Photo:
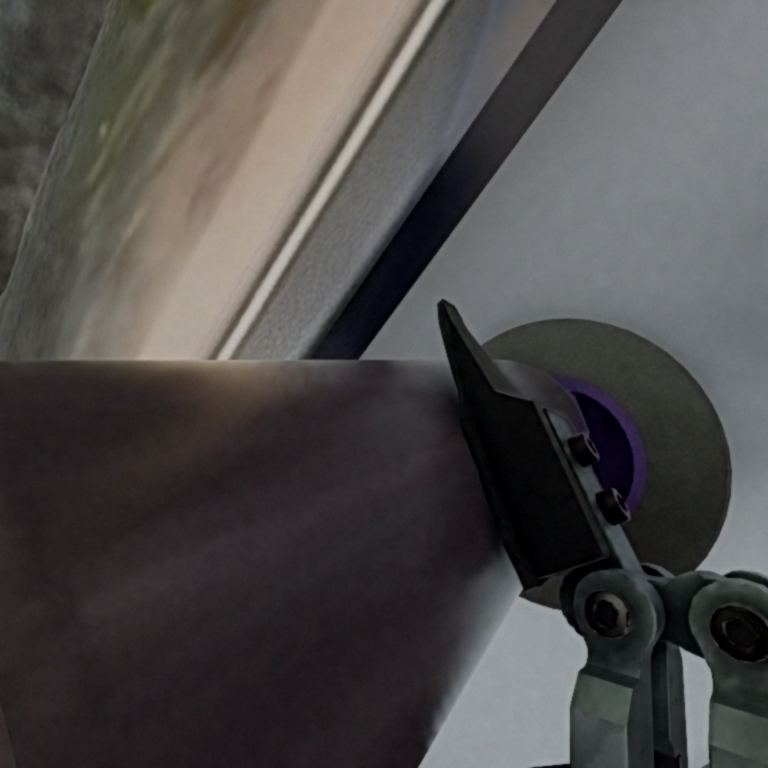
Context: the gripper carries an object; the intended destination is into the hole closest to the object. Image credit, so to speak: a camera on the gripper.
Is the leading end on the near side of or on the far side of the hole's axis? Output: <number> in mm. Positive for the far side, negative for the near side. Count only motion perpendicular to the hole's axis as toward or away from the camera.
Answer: 8.1
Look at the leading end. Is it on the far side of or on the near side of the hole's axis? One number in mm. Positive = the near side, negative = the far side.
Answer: -8.1
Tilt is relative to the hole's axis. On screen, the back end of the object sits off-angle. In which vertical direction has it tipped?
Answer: Down
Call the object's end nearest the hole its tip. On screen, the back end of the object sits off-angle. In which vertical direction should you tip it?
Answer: Up
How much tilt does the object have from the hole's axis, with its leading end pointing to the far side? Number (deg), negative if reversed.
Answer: 2
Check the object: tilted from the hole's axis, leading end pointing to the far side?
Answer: yes
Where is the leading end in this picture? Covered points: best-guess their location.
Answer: [515, 434]
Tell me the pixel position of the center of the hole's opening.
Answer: [550, 459]
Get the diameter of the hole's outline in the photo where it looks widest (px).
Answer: 157
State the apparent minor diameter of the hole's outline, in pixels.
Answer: 143
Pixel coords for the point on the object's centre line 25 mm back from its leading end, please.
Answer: [499, 443]
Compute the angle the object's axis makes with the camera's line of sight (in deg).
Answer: 17
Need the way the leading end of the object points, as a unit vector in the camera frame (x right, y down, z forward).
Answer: [0.52, -0.05, 0.85]
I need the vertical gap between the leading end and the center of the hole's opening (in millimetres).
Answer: 22.7
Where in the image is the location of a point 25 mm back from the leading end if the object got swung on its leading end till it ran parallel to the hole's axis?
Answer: [496, 434]
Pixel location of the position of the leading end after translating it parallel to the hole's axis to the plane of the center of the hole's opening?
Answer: [530, 434]
